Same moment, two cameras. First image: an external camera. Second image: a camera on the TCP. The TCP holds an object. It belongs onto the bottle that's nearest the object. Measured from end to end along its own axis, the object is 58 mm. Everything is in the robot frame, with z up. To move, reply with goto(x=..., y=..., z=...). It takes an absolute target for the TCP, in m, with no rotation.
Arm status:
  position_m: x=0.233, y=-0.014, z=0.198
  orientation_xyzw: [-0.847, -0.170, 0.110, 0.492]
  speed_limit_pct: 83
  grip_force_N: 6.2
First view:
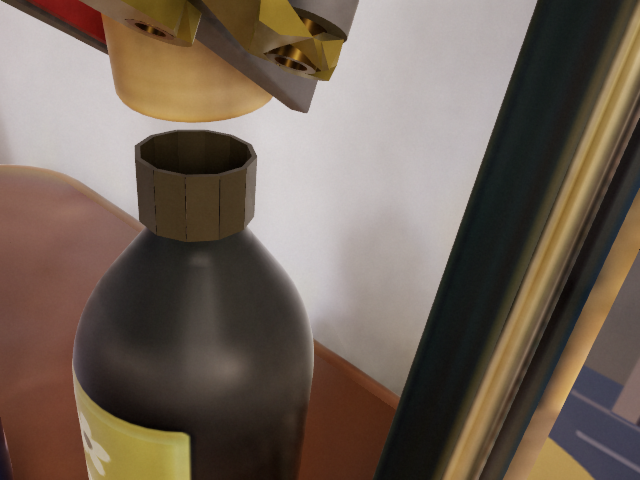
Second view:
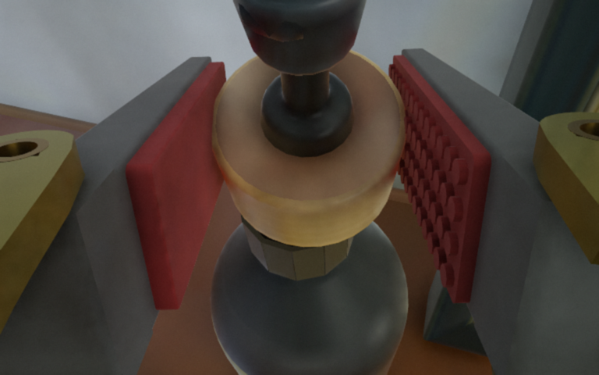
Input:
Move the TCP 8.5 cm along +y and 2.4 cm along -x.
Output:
goto(x=0.209, y=0.071, z=0.198)

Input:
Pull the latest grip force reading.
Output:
6.2 N

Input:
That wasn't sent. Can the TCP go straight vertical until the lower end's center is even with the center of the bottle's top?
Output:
goto(x=0.233, y=-0.014, z=0.179)
